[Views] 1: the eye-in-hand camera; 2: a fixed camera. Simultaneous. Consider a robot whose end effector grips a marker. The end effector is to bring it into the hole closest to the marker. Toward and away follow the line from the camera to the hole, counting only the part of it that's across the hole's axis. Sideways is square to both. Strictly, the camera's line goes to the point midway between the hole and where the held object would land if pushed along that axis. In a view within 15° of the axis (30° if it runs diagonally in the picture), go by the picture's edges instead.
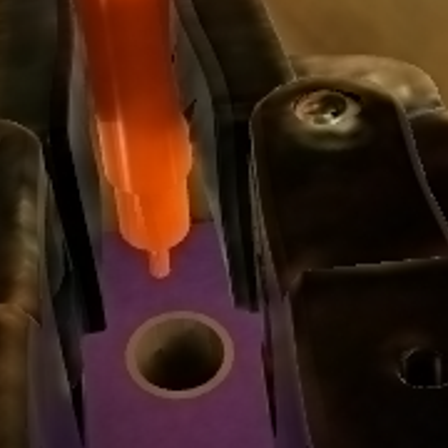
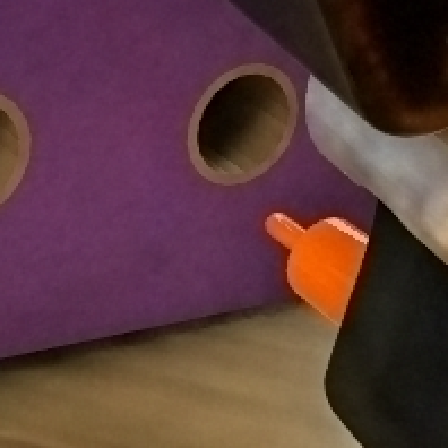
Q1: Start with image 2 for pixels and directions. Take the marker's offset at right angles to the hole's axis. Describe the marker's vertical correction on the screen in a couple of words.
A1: Move it up
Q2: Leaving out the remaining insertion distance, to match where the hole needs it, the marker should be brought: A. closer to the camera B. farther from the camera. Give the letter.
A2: A
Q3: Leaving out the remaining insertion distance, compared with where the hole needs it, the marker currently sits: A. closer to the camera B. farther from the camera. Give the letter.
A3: B
